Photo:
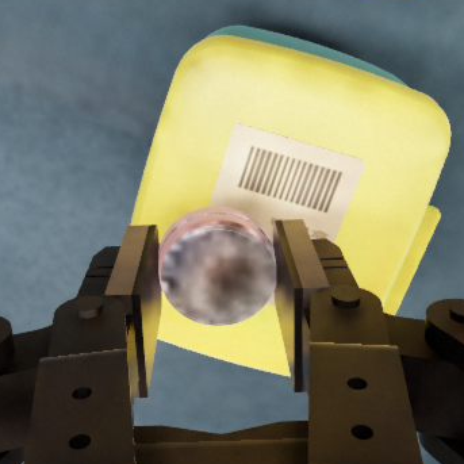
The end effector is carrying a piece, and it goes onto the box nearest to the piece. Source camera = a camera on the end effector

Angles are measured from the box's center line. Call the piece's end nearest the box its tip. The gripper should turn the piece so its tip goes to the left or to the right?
So the tip goes to the right.
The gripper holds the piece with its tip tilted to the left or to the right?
The tip is tilted to the left.
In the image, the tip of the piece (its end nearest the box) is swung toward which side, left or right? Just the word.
left
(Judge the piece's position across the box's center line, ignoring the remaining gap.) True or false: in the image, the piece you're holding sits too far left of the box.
True
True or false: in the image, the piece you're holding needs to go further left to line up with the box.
False
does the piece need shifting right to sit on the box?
yes
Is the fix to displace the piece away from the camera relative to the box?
No
